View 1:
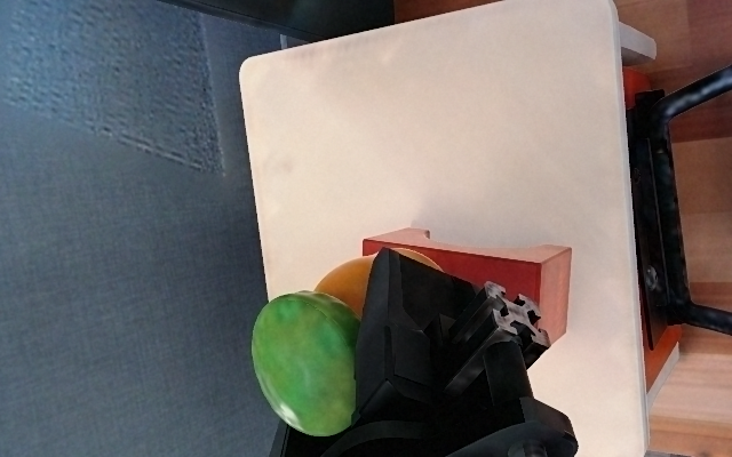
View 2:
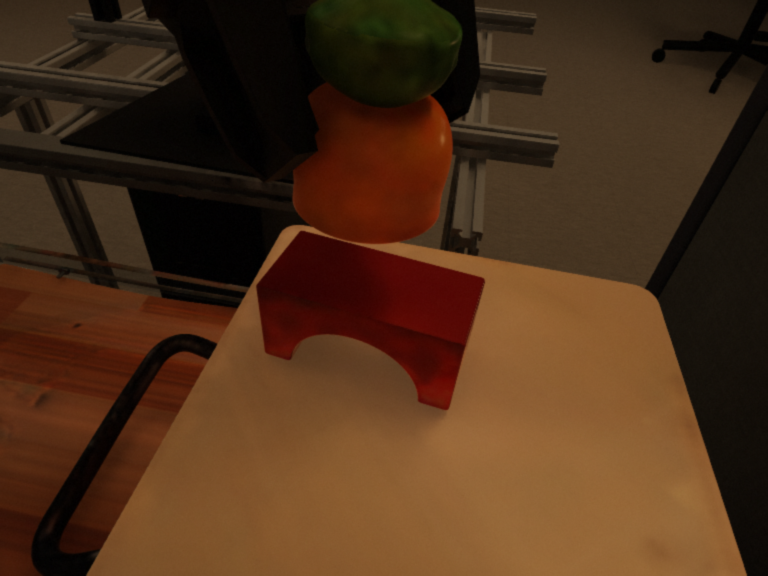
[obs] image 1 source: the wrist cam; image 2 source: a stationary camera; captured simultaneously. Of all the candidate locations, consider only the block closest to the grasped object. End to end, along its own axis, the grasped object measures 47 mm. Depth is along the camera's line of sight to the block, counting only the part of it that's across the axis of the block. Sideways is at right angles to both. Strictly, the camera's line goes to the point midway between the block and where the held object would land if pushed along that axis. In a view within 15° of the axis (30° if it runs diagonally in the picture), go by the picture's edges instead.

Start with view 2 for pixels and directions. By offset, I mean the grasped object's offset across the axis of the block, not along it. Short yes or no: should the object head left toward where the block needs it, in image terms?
No
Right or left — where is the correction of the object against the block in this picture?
Right
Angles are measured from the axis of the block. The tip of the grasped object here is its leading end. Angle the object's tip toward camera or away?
away
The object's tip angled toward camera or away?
toward
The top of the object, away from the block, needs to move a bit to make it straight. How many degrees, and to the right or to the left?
3° to the left
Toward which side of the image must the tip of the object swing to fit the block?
Right
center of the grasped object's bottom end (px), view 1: x=405, y=314
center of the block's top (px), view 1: x=441, y=295
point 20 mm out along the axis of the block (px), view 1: x=409, y=311
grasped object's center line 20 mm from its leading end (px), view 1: x=362, y=336
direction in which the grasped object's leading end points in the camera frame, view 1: [0.58, -0.17, 0.79]
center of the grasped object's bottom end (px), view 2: x=366, y=202
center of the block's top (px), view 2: x=373, y=280
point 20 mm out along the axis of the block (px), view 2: x=377, y=223
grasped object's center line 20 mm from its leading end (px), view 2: x=374, y=126
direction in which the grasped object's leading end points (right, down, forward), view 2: [-0.11, 0.75, 0.65]
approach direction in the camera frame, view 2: [-0.06, 0.74, 0.67]
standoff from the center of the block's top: 26.6 mm
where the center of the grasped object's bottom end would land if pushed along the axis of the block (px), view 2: x=363, y=281
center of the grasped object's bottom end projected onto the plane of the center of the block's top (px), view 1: x=449, y=293
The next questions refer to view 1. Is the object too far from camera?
No
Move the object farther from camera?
Yes
